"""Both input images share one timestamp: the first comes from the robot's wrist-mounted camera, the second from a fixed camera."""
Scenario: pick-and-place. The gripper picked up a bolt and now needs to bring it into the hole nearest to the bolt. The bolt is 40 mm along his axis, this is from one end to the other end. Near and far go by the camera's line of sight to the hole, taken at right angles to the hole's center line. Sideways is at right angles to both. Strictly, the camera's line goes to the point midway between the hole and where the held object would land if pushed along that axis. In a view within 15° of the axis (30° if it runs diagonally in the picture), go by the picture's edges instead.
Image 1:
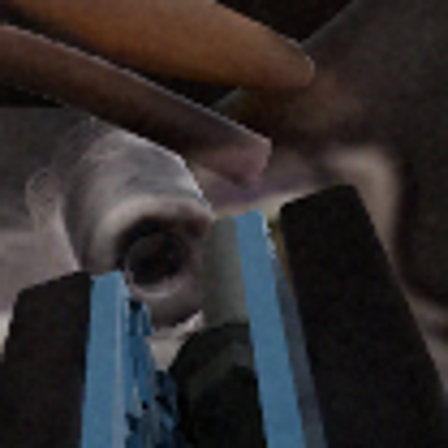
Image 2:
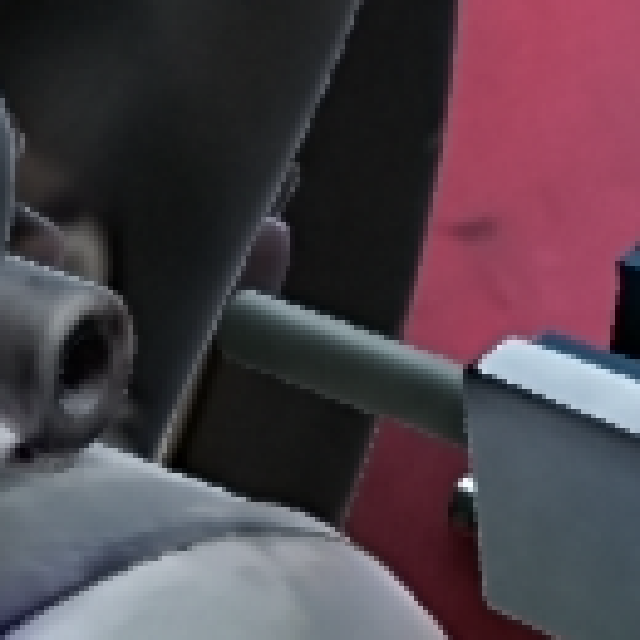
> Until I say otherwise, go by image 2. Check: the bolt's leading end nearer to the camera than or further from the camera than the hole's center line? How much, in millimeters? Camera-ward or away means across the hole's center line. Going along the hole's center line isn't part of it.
further, 2 mm
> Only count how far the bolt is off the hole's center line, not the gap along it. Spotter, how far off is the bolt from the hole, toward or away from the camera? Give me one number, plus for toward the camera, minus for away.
-2 mm
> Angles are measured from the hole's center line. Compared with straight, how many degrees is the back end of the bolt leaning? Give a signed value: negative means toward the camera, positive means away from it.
-11°
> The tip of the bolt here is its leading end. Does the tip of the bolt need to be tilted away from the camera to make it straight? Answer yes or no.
no
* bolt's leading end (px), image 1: (232, 243)
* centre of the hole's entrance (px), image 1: (156, 265)
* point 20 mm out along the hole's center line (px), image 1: (193, 354)
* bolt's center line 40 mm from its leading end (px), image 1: (247, 422)
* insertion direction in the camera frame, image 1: [-0.21, -0.35, 0.91]
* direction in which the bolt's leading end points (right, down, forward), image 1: [-0.03, -0.28, 0.96]
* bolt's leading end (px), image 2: (237, 325)
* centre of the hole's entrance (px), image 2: (85, 374)
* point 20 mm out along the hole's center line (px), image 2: (284, 450)
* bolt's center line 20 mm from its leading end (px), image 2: (425, 392)
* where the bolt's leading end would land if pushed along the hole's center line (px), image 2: (130, 288)
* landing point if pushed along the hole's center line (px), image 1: (209, 200)
